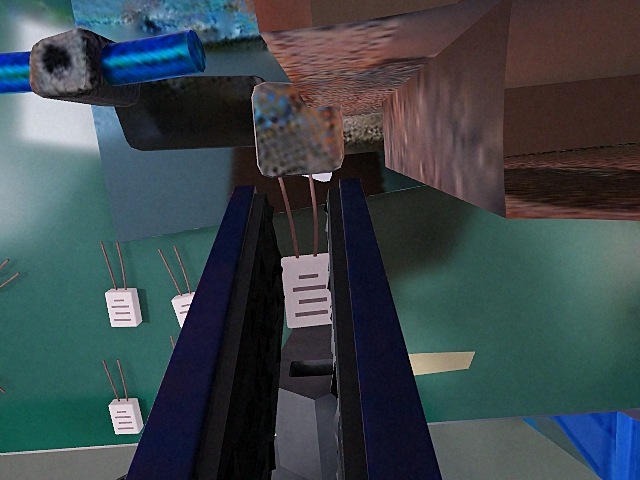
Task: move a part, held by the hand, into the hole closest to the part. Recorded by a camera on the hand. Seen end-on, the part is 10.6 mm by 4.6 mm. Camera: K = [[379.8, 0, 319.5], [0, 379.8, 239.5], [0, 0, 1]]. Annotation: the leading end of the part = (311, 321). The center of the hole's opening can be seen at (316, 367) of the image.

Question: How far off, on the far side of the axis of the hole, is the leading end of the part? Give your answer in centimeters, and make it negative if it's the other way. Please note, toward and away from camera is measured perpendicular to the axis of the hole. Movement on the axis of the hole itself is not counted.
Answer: -0.21
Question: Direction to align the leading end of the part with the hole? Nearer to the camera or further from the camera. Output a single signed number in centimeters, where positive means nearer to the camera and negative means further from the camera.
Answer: -0.21
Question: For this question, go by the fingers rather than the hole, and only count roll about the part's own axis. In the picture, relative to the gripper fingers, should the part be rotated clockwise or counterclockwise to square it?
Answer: It should be rotated clockwise.
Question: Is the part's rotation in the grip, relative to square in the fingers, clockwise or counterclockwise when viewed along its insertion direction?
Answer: Counterclockwise
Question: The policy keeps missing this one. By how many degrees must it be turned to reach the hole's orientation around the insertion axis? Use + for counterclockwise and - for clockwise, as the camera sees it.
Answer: -7°
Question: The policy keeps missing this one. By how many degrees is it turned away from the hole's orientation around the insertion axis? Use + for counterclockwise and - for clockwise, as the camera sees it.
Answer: 7°
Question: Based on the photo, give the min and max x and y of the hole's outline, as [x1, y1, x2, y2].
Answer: [288, 358, 344, 377]
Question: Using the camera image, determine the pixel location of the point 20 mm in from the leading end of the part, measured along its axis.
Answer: (304, 232)
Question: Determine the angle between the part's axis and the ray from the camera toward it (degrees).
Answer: 63 degrees
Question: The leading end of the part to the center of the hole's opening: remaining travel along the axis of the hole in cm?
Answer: 1.25 cm
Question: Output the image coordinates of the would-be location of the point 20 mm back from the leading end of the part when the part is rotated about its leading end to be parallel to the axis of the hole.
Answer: (303, 232)
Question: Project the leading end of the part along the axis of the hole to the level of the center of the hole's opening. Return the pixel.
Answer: (316, 372)
